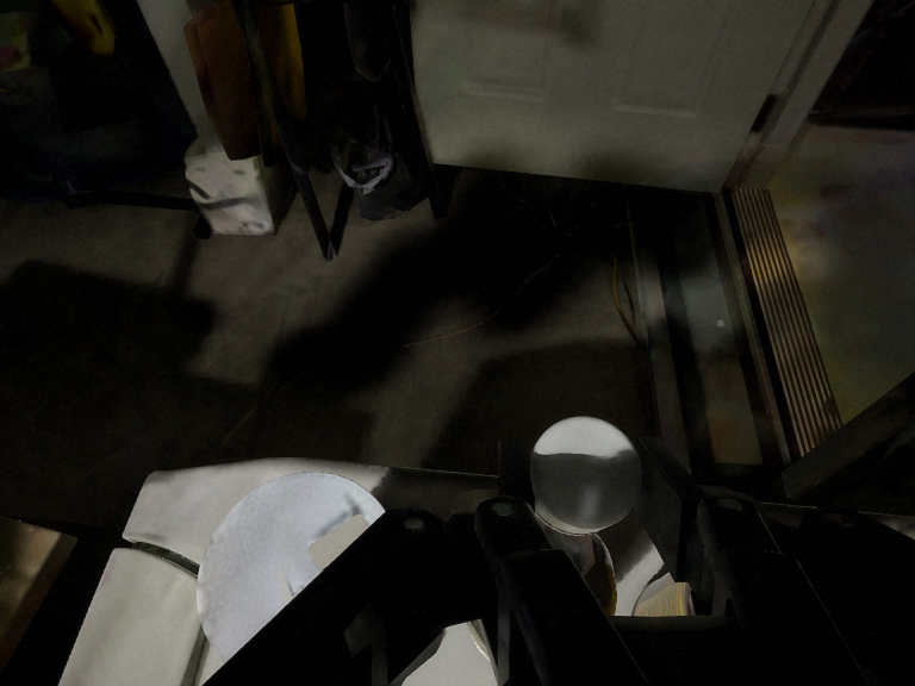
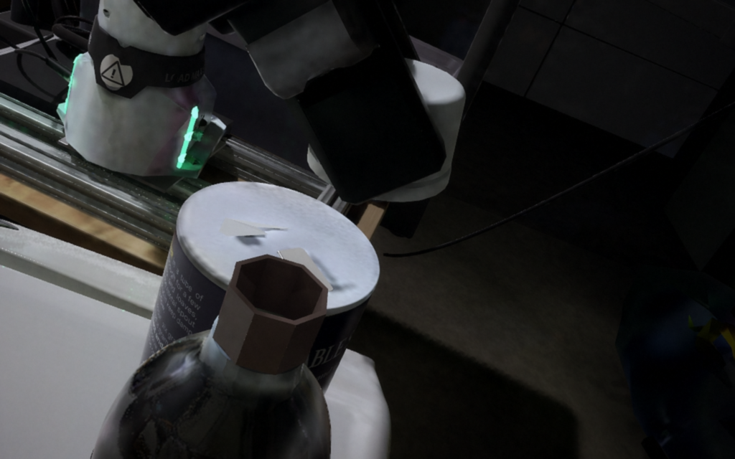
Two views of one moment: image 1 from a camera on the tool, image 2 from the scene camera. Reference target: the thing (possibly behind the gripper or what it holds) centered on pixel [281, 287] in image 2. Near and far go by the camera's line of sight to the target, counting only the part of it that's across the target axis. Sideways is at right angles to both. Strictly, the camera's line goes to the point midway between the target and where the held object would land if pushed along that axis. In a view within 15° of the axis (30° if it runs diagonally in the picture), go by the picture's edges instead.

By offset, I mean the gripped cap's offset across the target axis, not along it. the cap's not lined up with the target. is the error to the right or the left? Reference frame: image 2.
to the right
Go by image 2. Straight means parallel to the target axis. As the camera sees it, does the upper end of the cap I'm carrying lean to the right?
No
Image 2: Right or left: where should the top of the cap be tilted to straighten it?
right
